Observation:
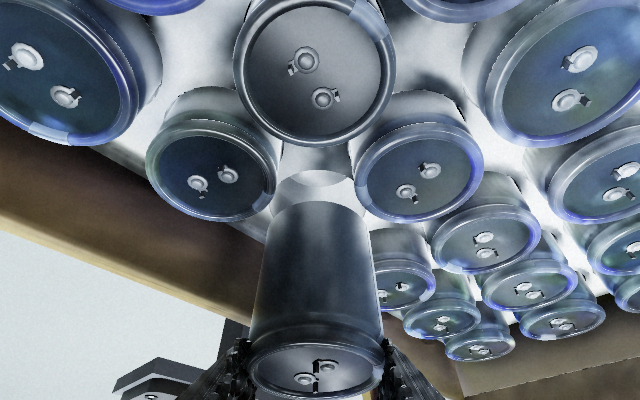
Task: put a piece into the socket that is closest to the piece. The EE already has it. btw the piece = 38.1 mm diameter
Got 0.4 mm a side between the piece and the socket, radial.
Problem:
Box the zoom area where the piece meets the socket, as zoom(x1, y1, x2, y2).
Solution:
zoom(150, 60, 490, 400)
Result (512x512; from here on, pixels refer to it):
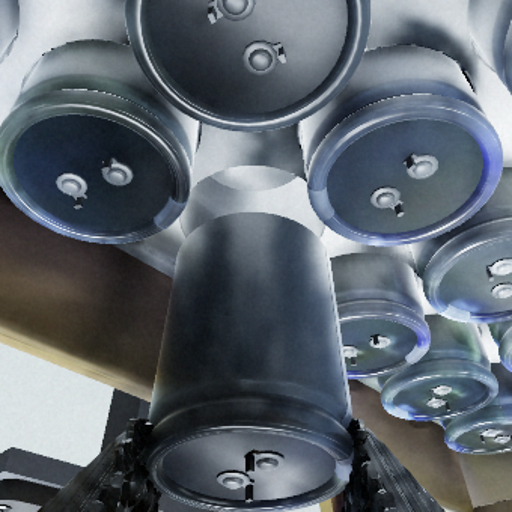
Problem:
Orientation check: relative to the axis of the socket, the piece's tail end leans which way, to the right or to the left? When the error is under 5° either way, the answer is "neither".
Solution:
neither
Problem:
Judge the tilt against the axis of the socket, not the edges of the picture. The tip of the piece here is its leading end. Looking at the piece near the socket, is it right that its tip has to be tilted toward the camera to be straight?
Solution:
Yes
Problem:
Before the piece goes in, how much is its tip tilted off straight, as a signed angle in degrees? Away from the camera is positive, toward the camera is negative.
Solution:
+4.2°
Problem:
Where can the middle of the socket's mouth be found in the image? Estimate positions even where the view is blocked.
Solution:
[253, 222]
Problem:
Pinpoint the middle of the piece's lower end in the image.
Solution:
[253, 266]
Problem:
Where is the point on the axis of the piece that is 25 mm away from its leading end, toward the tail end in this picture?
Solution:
[251, 352]
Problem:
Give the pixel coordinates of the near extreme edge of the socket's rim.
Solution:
[253, 166]
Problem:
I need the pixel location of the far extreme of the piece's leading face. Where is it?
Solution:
[252, 313]
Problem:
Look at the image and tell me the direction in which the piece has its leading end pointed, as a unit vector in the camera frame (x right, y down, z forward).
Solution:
[0.01, -0.65, 0.76]
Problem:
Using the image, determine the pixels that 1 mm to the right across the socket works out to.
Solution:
3.7
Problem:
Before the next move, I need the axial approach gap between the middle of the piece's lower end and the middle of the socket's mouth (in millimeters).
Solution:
14.9 mm
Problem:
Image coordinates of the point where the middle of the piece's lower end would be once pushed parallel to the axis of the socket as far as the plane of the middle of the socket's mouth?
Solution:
[253, 223]
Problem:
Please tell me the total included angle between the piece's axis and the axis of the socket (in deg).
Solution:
4.2°
